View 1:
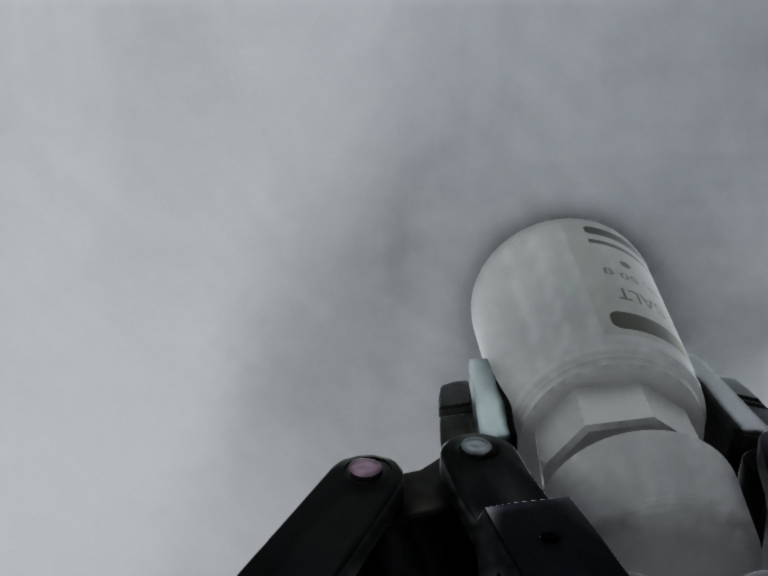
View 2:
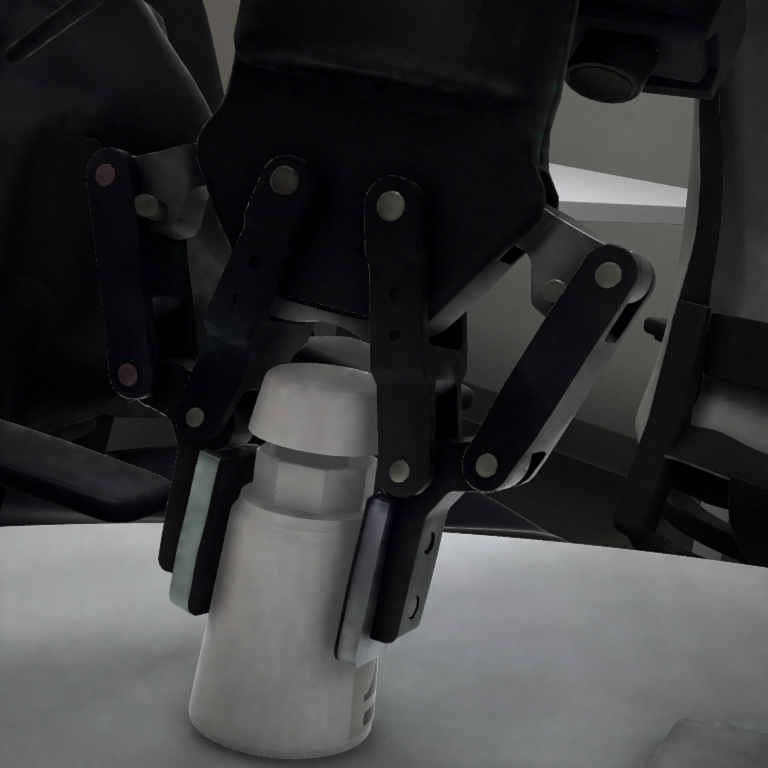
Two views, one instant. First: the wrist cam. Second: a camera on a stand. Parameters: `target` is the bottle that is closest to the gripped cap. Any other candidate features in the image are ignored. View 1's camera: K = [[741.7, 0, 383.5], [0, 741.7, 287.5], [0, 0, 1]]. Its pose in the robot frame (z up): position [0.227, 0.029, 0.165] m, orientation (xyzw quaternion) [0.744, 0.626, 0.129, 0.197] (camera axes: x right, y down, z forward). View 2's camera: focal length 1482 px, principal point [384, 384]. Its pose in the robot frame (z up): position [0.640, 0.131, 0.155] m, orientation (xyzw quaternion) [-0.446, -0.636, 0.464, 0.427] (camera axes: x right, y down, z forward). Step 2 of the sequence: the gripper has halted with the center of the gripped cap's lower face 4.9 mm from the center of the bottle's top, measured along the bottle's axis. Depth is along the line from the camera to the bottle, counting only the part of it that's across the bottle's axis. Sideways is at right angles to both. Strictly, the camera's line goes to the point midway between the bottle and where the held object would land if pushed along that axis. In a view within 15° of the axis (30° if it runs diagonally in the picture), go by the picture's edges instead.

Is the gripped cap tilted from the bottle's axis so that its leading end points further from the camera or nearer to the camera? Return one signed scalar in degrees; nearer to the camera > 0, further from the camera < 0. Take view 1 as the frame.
-1
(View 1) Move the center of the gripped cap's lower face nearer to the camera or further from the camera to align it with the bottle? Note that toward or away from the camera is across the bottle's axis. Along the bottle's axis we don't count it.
Nearer
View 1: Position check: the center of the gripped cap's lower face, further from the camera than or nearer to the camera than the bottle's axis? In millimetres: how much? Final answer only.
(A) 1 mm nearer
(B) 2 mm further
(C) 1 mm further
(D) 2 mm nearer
B
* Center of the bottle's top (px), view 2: [318, 453]
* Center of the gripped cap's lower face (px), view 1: [636, 514]
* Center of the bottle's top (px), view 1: [624, 483]
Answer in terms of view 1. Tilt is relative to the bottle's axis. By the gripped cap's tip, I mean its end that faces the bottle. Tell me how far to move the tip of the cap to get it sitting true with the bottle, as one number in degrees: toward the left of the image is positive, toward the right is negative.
-2°
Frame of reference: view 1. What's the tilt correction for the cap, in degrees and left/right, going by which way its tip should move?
2° right
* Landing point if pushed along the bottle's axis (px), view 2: [318, 456]
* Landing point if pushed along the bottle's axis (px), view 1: [629, 493]
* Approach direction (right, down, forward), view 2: [-0.13, 0.97, 0.21]
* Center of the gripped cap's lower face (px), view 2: [320, 436]
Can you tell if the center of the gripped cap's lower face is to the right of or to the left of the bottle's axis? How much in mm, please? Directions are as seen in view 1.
0 mm
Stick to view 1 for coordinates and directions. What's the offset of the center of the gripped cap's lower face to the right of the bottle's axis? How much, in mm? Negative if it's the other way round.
0
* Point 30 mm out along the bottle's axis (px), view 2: [334, 326]
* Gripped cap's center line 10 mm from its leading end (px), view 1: [654, 561]
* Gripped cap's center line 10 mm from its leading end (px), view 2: [327, 393]
